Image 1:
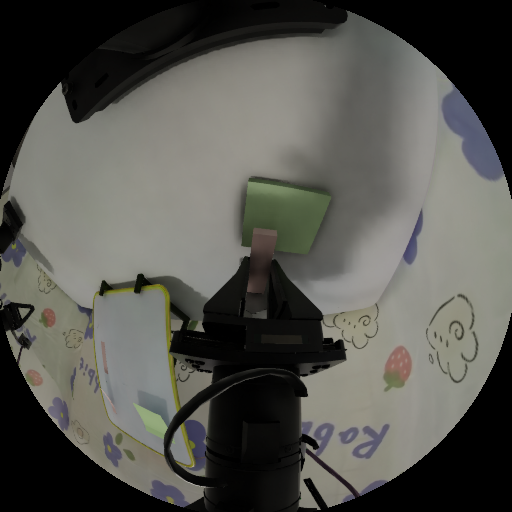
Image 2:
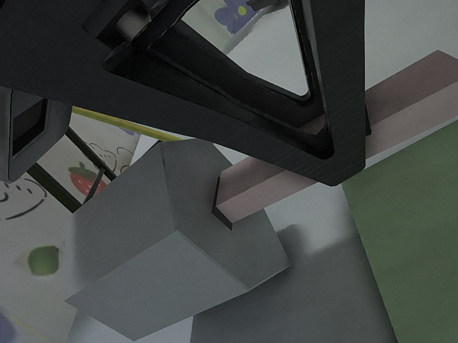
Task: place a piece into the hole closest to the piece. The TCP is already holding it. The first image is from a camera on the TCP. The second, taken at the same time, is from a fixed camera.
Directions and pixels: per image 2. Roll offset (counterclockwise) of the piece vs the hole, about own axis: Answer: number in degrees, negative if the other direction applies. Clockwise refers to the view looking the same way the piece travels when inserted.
1
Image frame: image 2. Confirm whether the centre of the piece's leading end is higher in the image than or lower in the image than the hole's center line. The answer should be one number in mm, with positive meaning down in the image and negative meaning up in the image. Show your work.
Leading end at (226, 196), hole at (224, 201)
Gap along the axis ≈ 2.3 mm
Pushed straight in, it lands at (221, 199)
Its miss has a component of 3.9 px up in the image
Scale that way ≈ 2.8 px/mm
Offset = 3.9 / 2.8 = 1.4 mm
Final answer: -1.4
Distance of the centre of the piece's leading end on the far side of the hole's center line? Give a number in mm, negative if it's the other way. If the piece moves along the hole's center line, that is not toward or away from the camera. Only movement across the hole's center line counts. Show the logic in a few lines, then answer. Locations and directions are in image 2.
Image 2: leading end at (226, 196), hole at (224, 201)
Image 1: leading end at (255, 289), hole at (254, 289)
Let g be the gap along the axis, d the offset away from image 2's camera, and s the offset downward in image 2
s ≈ -1.4 mm
In image 2 it looks 1.4 mm out along the axis: 0.88 g + 0.48 d = 1.4
In image 1 it looks 0.5 mm across the axis (right is positive): -0.92 d + 0.39 s = 0.5
Solving: g = 2.2 mm, d = -1.1 mm
Final answer: -1.1
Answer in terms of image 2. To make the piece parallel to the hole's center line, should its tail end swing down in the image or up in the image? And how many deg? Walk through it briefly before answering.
Leading end at (226, 196)
50 mm back along its center line: (364, 124)
If it were straight, that would be at (357, 113)
The difference has a component of 12.3 px down in the image
At about 3.48 px/mm, that's 12.3 / 3.48 = 3.5 mm
Its tail end leans asin(3.5 / 50) = 4° that way, so its leading end points up in the image
Final answer: up, 4°
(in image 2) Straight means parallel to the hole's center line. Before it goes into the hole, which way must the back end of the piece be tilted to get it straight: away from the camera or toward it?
The back end must be tilted 3° toward the camera.
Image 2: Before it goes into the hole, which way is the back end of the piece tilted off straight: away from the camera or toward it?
The back end is tilted 3° away from the camera.
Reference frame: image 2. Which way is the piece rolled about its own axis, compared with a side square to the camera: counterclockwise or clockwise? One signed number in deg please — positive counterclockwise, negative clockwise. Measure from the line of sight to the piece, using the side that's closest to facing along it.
31
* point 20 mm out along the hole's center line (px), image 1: (256, 278)
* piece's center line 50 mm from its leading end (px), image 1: (261, 255)
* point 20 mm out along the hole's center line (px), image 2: (269, 173)
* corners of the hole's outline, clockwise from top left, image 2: (218, 175), (235, 192), (231, 231), (211, 212)
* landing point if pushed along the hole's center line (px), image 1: (254, 290)
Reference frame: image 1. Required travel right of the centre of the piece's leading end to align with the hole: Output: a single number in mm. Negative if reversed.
-0.5
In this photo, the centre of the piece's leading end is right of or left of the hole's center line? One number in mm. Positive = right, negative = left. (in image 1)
0.5
